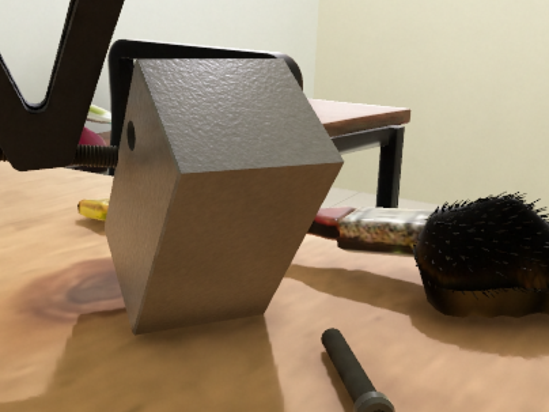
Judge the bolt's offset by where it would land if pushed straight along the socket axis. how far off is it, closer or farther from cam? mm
farther, 6.1 mm
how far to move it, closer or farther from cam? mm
closer, 6.1 mm
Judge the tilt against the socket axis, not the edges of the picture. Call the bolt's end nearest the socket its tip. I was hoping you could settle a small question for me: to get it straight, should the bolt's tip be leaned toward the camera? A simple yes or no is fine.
No
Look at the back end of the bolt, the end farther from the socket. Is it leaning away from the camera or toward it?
Away
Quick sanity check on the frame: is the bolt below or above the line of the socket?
Below
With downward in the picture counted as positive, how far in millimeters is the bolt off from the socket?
+5.4 mm
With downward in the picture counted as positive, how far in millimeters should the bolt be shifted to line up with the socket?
-5.4 mm
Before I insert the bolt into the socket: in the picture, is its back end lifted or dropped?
Lifted
